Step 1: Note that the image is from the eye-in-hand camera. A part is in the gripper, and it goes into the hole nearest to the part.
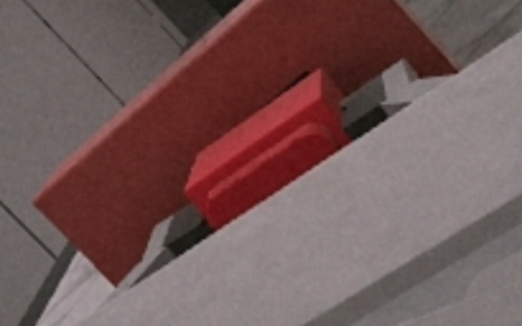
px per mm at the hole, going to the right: 4.9
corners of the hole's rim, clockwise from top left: (189, 168), (306, 69), (413, 185), (293, 277)
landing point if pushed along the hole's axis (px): (305, 169)

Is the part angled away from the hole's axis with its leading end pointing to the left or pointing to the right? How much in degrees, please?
right, 1 degree

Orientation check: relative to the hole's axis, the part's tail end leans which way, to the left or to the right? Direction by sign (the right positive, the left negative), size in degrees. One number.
-1
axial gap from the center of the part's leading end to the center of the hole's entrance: 0.7 mm
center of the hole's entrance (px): (300, 176)

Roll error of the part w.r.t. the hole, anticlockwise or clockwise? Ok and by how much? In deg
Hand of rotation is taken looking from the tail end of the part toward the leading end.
clockwise, 5 degrees

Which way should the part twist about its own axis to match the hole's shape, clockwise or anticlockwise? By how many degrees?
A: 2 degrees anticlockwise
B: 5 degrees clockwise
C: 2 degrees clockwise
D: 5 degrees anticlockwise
D

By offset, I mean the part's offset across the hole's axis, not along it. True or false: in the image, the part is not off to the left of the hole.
True

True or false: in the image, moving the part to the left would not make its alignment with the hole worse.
True

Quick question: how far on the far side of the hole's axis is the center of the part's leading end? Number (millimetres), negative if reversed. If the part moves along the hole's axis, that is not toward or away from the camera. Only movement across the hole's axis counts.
-1.6

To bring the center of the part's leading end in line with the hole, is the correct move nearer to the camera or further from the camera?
further
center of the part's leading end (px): (305, 171)
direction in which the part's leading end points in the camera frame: [0.12, -0.26, 0.96]
